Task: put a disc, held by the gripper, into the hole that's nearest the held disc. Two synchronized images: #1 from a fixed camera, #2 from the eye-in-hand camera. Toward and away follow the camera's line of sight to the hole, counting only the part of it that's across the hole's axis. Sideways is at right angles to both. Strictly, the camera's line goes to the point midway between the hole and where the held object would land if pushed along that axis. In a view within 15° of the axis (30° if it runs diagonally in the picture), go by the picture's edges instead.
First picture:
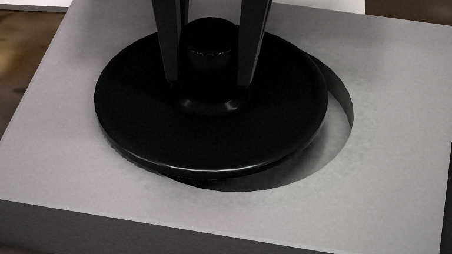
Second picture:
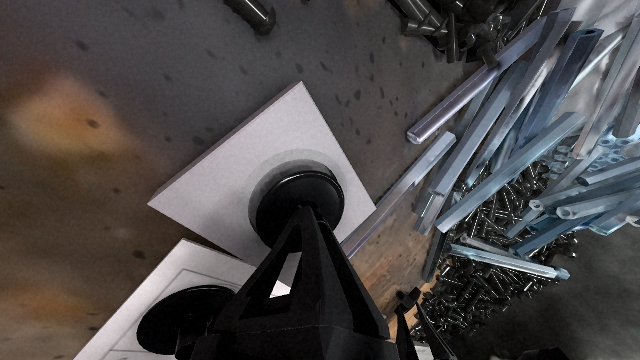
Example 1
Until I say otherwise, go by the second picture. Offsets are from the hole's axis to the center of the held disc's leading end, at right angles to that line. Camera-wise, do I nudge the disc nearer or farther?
nearer
